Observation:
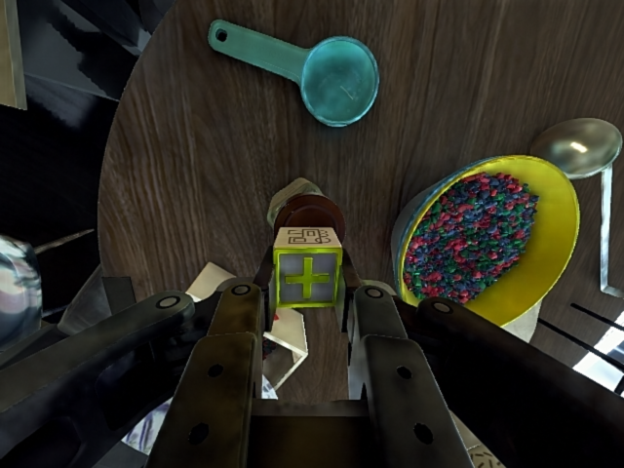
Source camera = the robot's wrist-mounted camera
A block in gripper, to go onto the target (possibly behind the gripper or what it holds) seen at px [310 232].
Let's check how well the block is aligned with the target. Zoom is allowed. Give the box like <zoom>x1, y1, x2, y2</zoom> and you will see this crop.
<zoom>190, 170, 380, 360</zoom>
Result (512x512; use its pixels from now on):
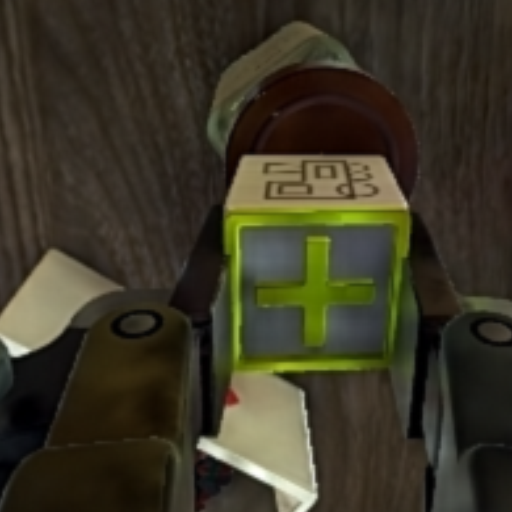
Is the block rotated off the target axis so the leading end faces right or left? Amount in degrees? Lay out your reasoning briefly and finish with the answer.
Leading end at (312, 221)
30 mm back along its center line: (314, 296)
If it were straight, that would be at (333, 294)
The difference has a component of 18.0 px left
At about 6.32 px/mm, that's 18.0 / 6.32 = 2.8 mm
Its tail end leans asin(2.8 / 30) = 5° that way, so its leading end points right
So: 5° right
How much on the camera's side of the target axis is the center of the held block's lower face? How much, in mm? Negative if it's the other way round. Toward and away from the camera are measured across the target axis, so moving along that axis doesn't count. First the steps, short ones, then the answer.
Leading end at (312, 221), target at (324, 169)
Gap along the axis ≈ 10.5 mm
Pushed straight on, it lands at (307, 204)
Its miss has a component of 26.9 px away from the camera
Scale that way ≈ 4.19 px/mm
Offset = 26.9 / 4.19 = 6.4 mm
So: -6.4
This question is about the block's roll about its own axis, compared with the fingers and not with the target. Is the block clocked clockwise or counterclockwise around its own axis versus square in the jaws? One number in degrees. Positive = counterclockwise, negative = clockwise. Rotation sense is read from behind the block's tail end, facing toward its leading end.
2
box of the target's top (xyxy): [224, 67, 421, 260]
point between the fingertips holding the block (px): (314, 255)
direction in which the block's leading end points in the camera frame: [-0.04, -0.31, 0.95]
